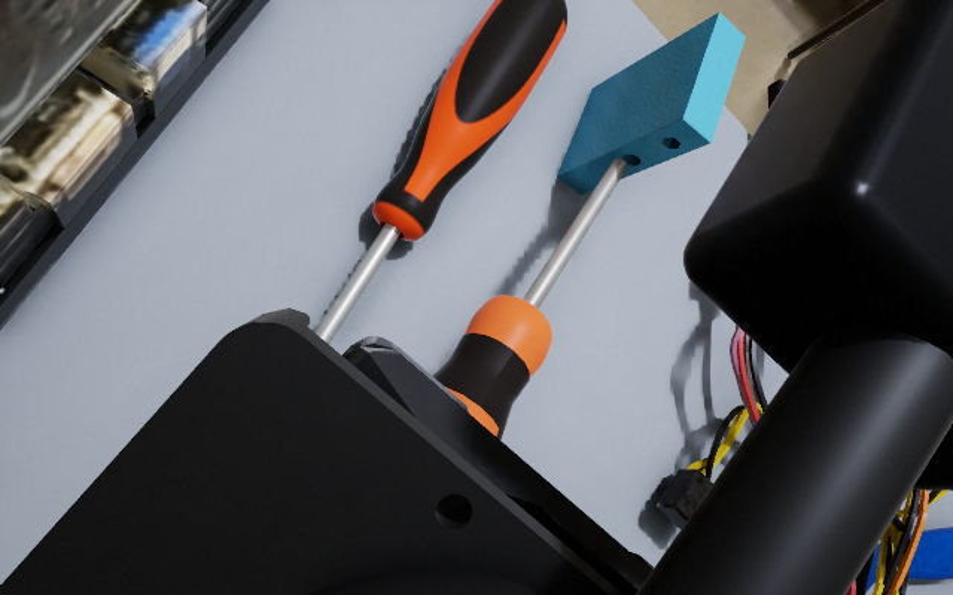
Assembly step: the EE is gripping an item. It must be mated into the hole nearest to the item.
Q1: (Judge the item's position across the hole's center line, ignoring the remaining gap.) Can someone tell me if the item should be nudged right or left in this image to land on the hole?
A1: It should be nudged right.

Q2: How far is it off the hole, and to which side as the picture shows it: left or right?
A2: 3.2 mm to the left

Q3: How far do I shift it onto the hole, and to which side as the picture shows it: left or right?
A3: 3.2 mm to the right

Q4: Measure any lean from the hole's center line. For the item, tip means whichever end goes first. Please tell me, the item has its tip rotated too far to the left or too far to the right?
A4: Too far to the right.

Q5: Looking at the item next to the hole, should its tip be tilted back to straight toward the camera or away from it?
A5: Its tip should be tilted back toward the camera.

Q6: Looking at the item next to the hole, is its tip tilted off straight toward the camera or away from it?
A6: Its tip is tilted off away from the camera.

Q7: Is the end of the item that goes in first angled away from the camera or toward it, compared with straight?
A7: away
